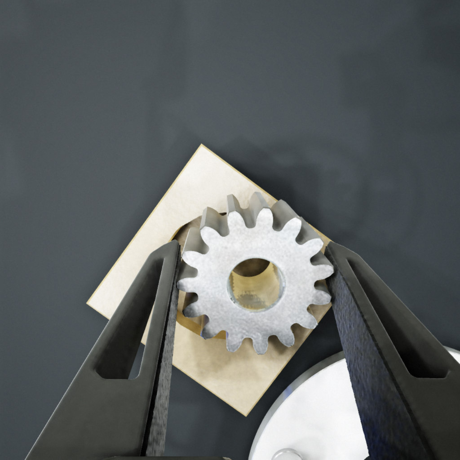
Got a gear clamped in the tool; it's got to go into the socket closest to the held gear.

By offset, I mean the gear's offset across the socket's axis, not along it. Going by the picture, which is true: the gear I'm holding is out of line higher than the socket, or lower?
higher

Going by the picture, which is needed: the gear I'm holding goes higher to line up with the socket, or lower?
lower

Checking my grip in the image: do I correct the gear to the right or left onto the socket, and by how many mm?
Left, 9.0 mm

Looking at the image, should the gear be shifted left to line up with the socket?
Yes

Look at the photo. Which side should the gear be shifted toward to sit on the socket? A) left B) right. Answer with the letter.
A

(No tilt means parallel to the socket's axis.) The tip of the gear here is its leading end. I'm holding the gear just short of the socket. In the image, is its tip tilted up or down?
Up

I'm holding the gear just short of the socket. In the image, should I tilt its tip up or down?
Down

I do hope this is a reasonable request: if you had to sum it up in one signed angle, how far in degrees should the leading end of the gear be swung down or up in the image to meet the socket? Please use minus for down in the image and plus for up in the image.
-10°
